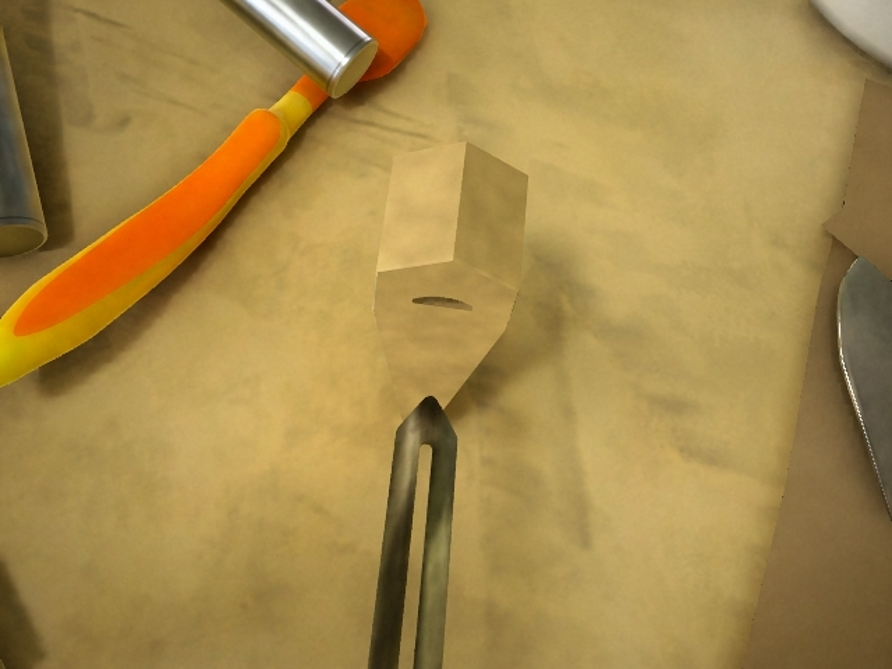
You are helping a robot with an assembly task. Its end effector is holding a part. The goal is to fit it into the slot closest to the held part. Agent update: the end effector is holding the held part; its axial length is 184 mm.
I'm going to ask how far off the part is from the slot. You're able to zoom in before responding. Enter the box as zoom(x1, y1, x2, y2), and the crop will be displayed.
zoom(250, 220, 670, 640)
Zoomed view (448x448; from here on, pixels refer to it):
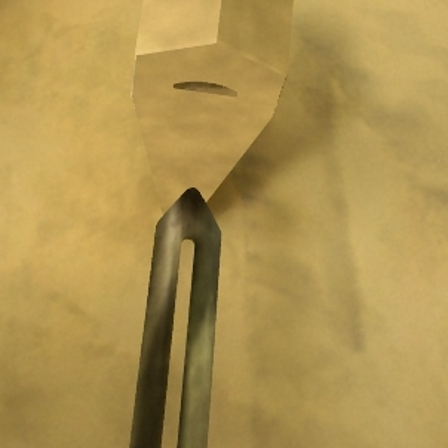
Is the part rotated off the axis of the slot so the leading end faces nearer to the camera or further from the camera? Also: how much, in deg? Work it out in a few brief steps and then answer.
If it were straight, the part would be seen about 65° from end-on
It's seen about 53° from end-on
Its rear end leans 65 - 53 = 12° nearer to the camera, so its leading end points further from the camera
Answer: 12° further
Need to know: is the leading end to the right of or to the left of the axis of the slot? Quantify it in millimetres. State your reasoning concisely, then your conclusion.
Leading end at [193, 188], slot at [206, 87]
Gap along the axis ≈ 17.5 mm
Pushed straight in, it lands at [205, 88]
Its miss has a component of 1.4 px to the left
Scale that way ≈ 6.34 px/mm
Offset = 1.4 / 6.34 = 0.2 mm
Answer: 0.2 mm left
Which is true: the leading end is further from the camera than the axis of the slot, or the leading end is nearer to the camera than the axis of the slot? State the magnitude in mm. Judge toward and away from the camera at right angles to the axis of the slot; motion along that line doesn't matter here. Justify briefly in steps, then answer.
Leading end at [193, 188], slot at [206, 87]
Gap along the axis ≈ 17.5 mm
Pushed straight in, it lands at [205, 88]
Its miss has a component of 0.9 px further from the camera
Scale that way ≈ 3.17 px/mm
Offset = 0.9 / 3.17 = 0.3 mm
Answer: 0.3 mm further
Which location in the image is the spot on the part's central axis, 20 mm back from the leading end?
[180, 303]
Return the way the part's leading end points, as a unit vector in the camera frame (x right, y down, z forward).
[0.08, -0.75, 0.65]
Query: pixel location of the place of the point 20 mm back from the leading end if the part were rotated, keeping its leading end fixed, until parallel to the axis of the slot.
[178, 316]
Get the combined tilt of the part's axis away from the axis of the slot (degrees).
13
